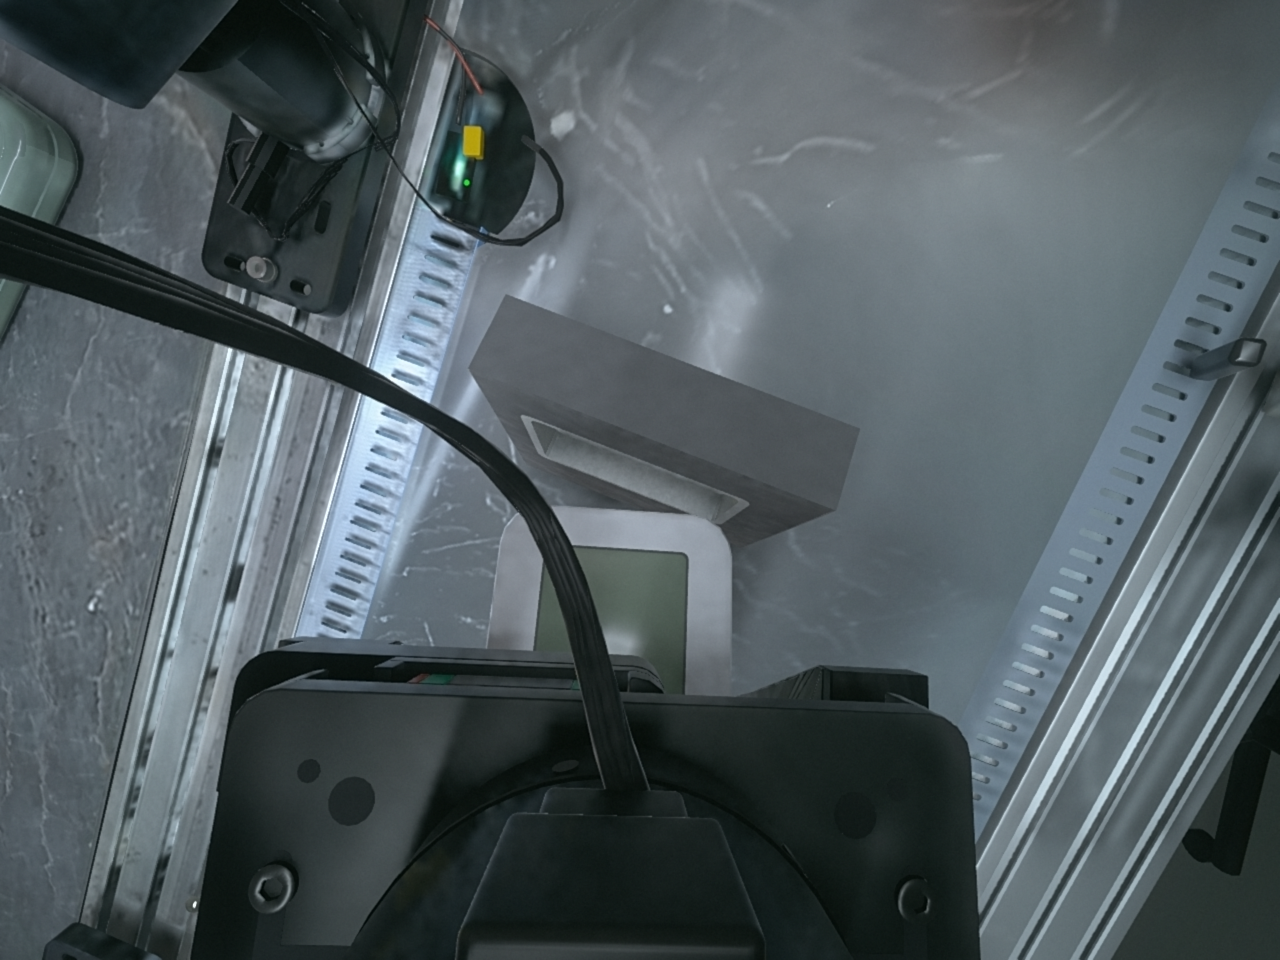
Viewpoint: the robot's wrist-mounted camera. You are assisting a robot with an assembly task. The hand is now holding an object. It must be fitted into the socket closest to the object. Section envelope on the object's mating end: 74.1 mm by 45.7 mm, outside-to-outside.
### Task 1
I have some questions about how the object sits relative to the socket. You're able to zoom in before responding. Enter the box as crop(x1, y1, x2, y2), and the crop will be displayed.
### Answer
crop(520, 290, 920, 690)
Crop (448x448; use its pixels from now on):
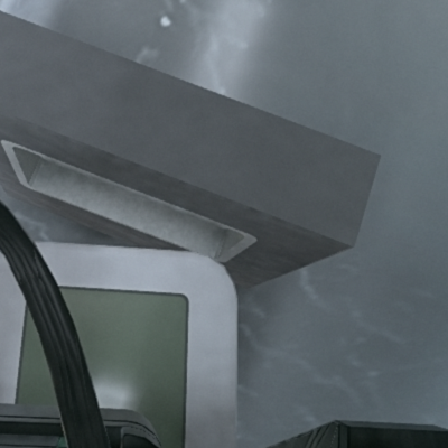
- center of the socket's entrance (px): [124, 208]
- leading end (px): [110, 260]
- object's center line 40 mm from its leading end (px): [101, 388]
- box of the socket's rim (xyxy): [10, 144, 247, 259]
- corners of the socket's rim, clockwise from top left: [10, 144], [247, 235], [216, 259], [29, 186]
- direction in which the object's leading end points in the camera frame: [0.05, -0.96, 0.29]
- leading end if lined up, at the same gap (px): [104, 258]
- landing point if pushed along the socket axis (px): [130, 210]
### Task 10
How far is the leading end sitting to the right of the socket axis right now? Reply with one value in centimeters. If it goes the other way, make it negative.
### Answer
0.2
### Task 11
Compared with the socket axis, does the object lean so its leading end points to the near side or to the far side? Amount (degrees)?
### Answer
far side, 4°
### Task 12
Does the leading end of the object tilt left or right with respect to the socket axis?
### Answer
left
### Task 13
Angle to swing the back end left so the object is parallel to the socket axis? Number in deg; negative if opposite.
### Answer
17
